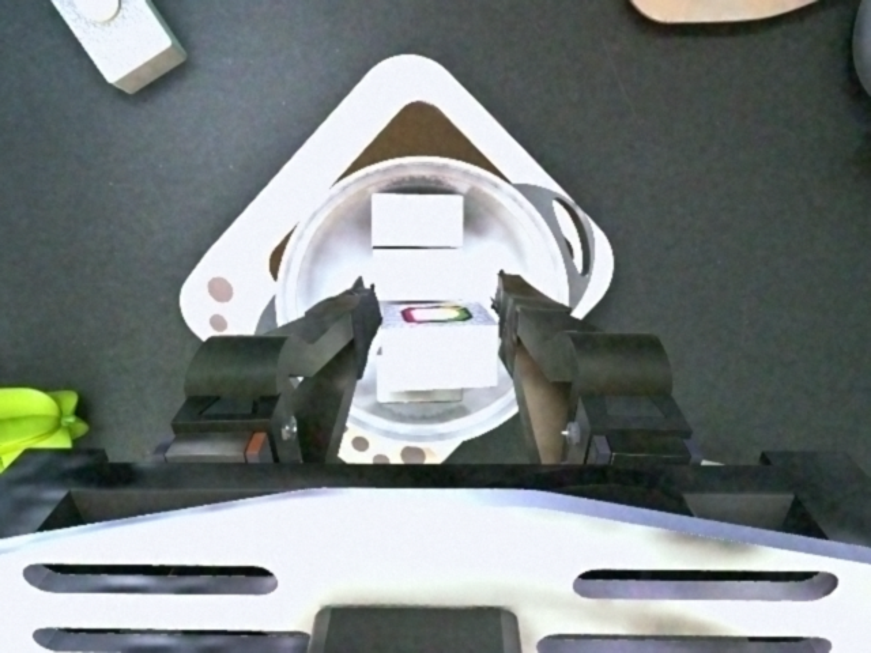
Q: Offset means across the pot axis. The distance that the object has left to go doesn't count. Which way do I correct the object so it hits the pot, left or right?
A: left
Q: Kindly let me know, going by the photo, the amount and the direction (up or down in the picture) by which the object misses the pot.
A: Down, 8 mm
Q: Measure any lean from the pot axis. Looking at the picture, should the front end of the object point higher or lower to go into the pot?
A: lower
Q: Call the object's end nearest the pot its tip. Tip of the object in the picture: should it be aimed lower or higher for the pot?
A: lower
